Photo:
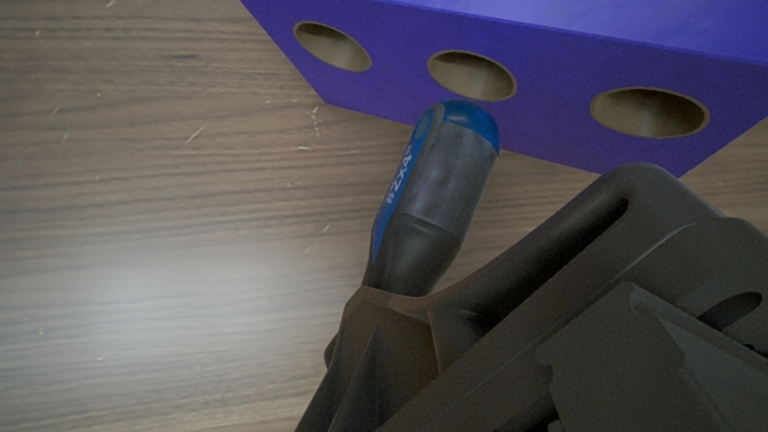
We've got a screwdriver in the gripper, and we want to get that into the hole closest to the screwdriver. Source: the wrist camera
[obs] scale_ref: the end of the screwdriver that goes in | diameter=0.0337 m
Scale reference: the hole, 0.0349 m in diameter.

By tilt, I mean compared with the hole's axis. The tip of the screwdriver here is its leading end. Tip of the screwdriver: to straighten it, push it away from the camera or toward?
Toward
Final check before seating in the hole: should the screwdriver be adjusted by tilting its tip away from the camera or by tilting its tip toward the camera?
It should be adjusted by tilting its tip 3° toward the camera.
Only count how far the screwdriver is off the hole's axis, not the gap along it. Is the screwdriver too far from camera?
No
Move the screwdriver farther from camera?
Yes
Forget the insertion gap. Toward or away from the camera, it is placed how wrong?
Too much toward the camera
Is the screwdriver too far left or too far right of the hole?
right
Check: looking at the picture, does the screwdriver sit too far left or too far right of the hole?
Too far right
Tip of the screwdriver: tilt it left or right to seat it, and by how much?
Left by 2°
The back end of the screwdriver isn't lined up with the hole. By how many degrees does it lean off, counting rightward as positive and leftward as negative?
-2°
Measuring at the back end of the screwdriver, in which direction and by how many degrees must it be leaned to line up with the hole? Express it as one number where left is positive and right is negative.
-2°
